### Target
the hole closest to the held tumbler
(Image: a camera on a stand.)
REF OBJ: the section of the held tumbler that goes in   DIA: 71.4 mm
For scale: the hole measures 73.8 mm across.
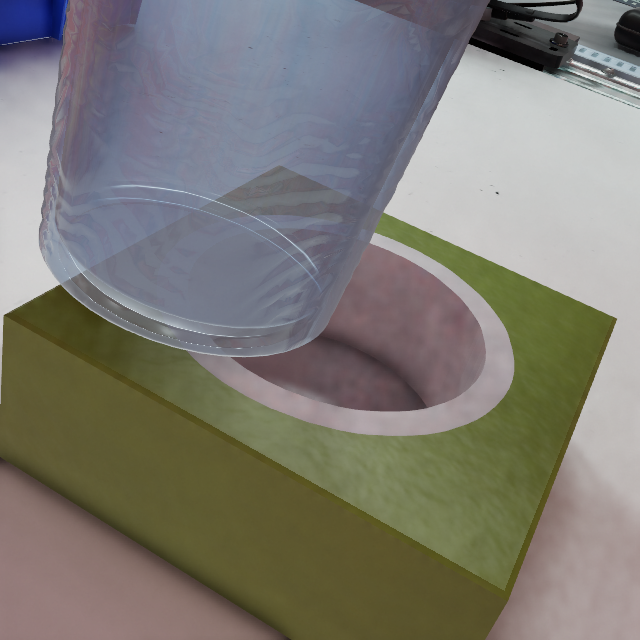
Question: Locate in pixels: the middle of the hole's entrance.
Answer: (340, 307)
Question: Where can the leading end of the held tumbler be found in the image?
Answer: (190, 270)
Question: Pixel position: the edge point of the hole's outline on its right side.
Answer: (486, 344)
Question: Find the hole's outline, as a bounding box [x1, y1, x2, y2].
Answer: [188, 228, 485, 410]
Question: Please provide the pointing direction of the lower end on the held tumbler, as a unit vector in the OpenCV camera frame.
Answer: [-0.33, 0.81, 0.48]
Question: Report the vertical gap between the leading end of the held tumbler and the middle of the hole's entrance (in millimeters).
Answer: 5 mm
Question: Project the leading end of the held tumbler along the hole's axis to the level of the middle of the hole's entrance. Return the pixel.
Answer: (187, 287)
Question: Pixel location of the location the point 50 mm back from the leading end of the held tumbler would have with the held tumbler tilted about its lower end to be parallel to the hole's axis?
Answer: (229, 56)
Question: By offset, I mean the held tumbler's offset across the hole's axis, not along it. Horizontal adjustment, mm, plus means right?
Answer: 36 mm
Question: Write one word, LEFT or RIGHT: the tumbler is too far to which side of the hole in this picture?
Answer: LEFT
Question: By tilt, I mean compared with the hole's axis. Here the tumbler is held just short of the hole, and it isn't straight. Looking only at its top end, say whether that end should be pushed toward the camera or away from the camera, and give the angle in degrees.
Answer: Toward the camera, 4°
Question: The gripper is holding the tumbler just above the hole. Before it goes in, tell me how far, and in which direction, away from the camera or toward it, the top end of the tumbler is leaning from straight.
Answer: 4 degrees, away from the camera
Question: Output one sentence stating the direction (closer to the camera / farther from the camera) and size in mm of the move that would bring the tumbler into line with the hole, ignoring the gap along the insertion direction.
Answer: Move it 7 mm farther from the camera.
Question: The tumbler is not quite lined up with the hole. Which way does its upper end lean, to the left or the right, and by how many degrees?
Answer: To the right, 5°
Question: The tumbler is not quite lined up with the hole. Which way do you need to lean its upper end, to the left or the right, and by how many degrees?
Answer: To the left, 5°
